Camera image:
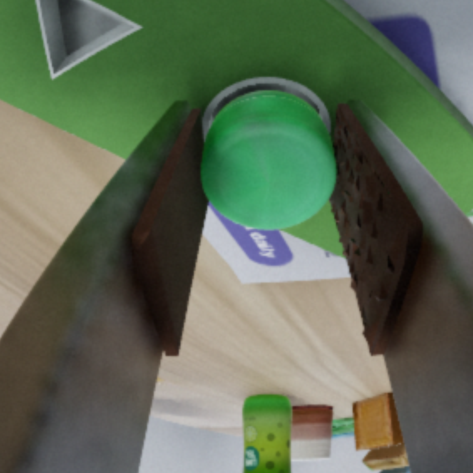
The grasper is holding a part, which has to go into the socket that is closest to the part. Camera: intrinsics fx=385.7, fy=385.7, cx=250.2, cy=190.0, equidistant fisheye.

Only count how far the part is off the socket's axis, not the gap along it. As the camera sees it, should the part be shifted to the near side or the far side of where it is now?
the far side
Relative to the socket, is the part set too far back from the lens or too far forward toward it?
Too far forward toward the lens, 4.0 mm.
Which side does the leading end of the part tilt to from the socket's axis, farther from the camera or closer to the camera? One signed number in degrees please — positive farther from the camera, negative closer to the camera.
11
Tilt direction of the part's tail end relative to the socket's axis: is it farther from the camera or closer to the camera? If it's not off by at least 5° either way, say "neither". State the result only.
closer
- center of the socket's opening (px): (266, 132)
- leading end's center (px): (267, 145)
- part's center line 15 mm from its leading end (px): (268, 182)
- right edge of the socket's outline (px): (323, 130)
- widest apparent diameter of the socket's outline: 115 px
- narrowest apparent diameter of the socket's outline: 88 px
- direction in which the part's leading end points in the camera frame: [0.02, -0.62, 0.79]
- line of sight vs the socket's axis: 40°
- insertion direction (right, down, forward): [0.01, -0.75, 0.66]
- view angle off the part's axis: 31°
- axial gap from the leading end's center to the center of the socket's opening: 9.8 mm
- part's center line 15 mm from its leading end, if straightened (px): (269, 192)
